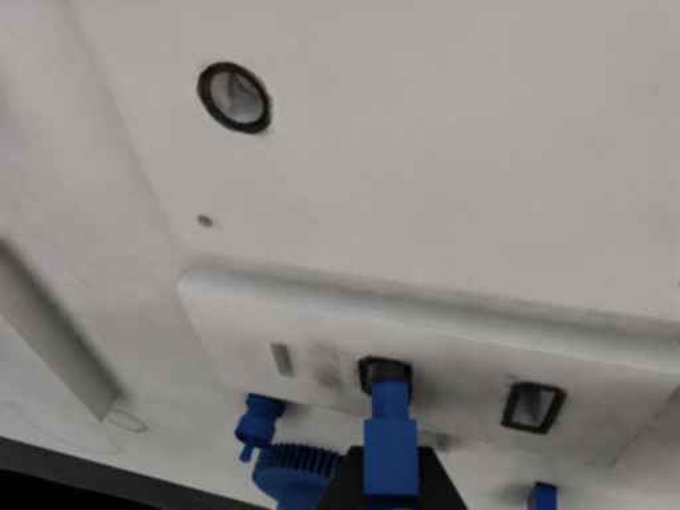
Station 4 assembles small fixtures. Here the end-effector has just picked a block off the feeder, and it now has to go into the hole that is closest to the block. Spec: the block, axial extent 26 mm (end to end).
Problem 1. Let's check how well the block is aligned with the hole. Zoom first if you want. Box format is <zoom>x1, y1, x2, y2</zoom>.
<zoom>270, 300, 480, 510</zoom>
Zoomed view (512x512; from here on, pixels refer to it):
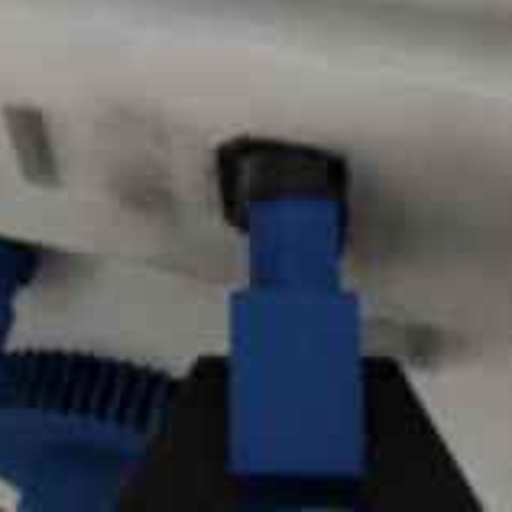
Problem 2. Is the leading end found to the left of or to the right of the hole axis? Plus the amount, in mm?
1.4 mm right
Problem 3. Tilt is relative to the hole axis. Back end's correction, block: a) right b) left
b
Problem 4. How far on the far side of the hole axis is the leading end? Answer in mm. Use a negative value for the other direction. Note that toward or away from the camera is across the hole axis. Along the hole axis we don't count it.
-2.3
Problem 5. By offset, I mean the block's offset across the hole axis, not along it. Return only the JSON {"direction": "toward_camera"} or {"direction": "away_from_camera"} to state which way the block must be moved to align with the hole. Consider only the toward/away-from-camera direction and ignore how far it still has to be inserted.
{"direction": "away_from_camera"}
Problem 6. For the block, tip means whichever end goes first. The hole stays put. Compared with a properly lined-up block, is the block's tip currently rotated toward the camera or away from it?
The tip is rotated 8° toward the camera.
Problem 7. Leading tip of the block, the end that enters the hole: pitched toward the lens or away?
Toward the lens
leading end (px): (293, 215)
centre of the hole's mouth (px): (284, 197)
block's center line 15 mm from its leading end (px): (295, 364)
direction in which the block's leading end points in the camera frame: [0.04, -0.83, 0.56]
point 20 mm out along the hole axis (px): (243, 376)
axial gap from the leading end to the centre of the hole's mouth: 3.1 mm
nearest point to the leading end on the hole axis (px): (278, 222)
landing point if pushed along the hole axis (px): (299, 189)
